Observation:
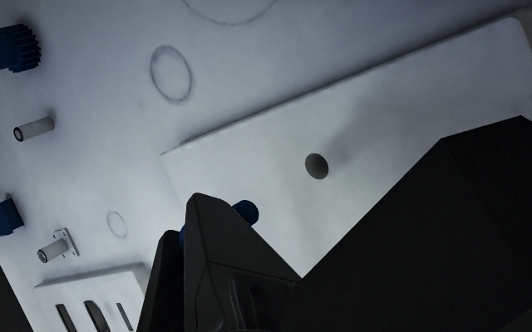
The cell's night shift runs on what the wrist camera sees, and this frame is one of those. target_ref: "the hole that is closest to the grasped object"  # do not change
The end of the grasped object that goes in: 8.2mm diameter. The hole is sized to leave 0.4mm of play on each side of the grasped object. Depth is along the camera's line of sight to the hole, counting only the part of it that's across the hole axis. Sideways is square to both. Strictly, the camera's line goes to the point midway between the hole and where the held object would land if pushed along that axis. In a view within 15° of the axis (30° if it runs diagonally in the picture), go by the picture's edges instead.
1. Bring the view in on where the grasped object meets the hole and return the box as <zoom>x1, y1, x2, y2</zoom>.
<zoom>160, 100, 330, 270</zoom>
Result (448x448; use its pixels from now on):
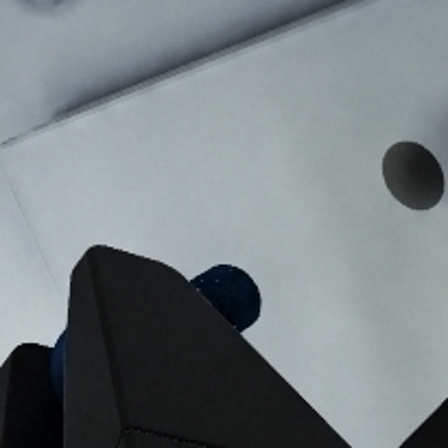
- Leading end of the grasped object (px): (230, 297)
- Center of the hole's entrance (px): (412, 176)
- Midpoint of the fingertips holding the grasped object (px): (92, 318)
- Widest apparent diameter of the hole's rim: 73 px
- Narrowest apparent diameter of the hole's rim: 55 px
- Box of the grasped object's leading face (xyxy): [199, 263, 261, 330]
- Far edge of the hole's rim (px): (389, 191)
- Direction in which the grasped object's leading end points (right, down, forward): [0.44, -0.23, 0.87]
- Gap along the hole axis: 27.7 mm
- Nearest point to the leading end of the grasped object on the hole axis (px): (278, 263)
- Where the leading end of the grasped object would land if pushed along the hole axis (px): (364, 209)
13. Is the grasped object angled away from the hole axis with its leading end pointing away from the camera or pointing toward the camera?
Away
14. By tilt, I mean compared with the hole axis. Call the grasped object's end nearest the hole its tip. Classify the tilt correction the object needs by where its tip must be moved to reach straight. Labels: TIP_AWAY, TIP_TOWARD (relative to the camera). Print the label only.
TIP_TOWARD
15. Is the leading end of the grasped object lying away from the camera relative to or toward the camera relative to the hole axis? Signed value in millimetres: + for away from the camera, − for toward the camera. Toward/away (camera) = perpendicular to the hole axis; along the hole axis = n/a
9.8
